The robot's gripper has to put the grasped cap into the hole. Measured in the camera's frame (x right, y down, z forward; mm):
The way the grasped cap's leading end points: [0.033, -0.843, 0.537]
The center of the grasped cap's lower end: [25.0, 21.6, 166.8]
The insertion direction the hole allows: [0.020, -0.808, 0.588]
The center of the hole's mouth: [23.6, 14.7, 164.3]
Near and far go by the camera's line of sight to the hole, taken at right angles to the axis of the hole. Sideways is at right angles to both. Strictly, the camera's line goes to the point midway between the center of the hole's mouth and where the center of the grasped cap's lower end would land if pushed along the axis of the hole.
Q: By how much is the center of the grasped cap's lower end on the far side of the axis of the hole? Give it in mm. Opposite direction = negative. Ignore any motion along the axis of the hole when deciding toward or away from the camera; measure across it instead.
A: +6.3
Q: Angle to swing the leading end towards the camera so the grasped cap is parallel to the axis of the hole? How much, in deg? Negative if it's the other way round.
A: -3
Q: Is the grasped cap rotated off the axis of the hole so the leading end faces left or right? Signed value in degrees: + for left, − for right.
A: -1
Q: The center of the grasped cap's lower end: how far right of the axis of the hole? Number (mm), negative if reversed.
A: +0.6
